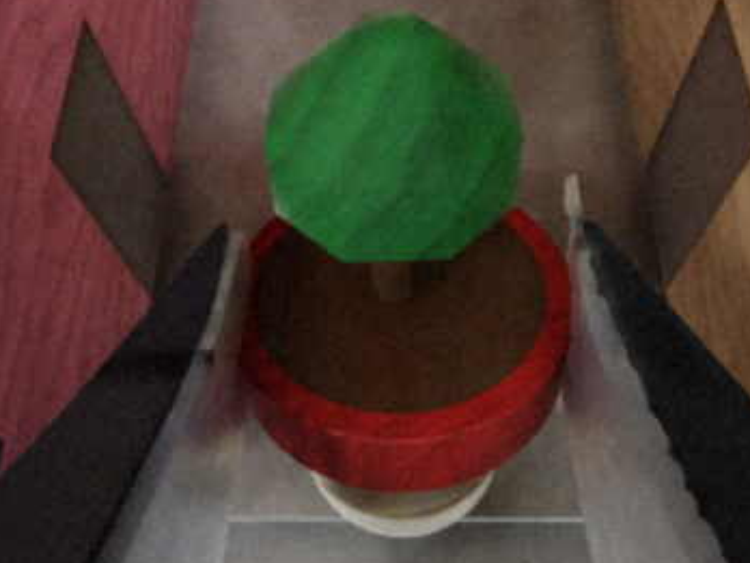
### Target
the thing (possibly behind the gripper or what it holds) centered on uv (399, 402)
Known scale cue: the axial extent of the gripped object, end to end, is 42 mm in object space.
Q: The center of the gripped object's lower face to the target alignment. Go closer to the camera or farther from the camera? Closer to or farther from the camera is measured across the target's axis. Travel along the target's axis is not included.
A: closer
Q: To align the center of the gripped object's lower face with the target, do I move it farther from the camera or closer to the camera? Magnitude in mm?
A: closer, 1.7 mm
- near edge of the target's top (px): (406, 516)
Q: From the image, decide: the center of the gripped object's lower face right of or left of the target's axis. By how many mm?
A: right, 0.7 mm
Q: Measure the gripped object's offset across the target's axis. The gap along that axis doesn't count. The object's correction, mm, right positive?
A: -0.7 mm
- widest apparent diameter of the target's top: 214 px
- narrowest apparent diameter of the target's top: 208 px
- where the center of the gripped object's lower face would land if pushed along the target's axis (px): (403, 389)
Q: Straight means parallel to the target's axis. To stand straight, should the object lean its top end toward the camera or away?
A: toward
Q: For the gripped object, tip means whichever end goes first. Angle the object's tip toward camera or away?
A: away
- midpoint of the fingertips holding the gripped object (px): (398, 259)
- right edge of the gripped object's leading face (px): (561, 332)
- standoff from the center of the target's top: 18.5 mm
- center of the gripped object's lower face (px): (400, 341)
